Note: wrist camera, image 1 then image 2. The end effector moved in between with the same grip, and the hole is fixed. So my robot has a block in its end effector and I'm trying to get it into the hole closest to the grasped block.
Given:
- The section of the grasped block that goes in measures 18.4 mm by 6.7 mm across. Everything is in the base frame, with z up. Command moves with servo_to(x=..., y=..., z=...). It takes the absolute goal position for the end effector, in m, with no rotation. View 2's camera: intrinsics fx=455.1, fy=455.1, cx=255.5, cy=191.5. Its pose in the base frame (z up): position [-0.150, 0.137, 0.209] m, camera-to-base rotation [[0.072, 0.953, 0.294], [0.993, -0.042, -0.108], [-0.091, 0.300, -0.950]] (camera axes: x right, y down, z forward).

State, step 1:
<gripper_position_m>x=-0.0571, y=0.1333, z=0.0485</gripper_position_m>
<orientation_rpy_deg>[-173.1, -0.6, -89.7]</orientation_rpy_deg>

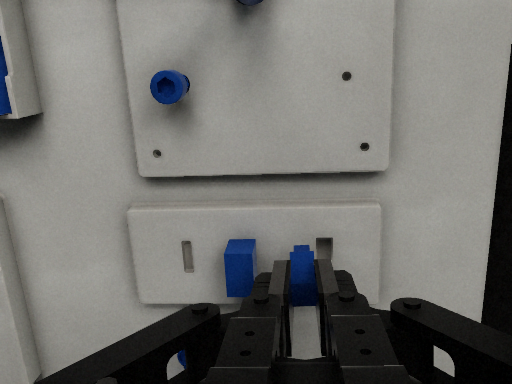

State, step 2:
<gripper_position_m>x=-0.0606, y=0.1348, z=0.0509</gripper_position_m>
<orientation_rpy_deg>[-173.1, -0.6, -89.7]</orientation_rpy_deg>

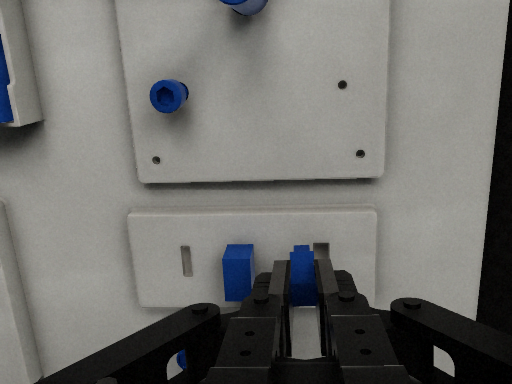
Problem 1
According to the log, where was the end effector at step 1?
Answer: x=-0.0571, y=0.1333, z=0.0485
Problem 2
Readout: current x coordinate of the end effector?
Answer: -0.0606
